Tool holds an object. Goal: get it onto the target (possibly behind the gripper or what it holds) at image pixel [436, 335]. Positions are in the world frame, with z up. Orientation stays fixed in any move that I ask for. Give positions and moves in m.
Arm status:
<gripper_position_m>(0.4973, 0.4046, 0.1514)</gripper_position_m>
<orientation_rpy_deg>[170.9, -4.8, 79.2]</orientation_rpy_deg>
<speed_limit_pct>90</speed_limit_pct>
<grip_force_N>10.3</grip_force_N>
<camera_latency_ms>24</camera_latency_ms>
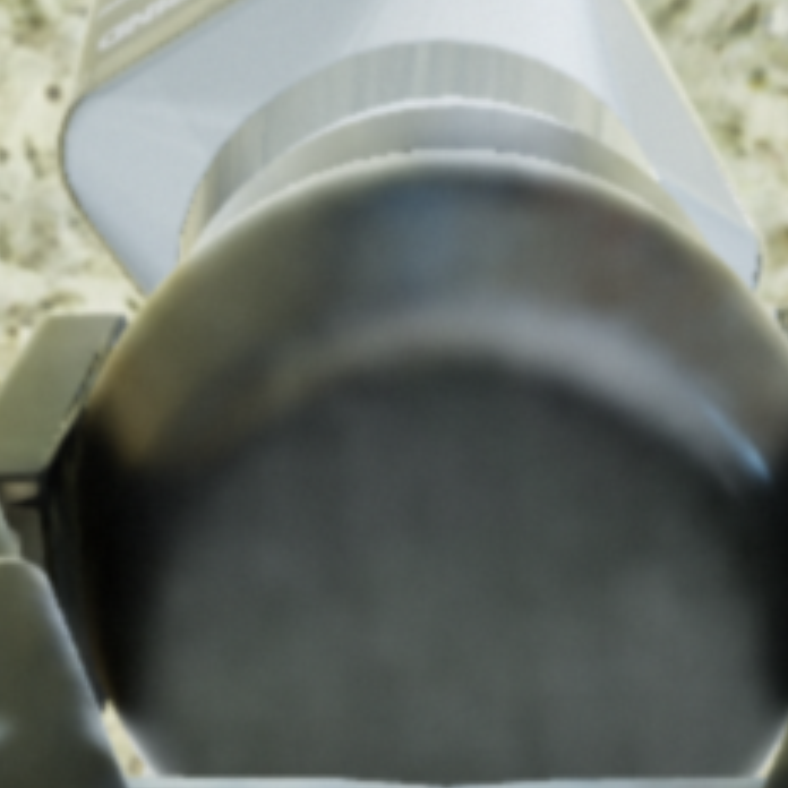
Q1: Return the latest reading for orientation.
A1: [170.9, -4.8, 79.2]

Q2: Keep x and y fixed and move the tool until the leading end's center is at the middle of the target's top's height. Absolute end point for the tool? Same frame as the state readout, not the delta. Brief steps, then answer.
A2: Now at (0.4973, 0.4046, 0.1514)
Move by (0.0000, 0.0000, -0.0057)
x: 0.4973 + 0.0000 = 0.4973
y: 0.4046 + 0.0000 = 0.4046
z: 0.1514 - 0.0057 = 0.1457
So: (0.4973, 0.4046, 0.1457)
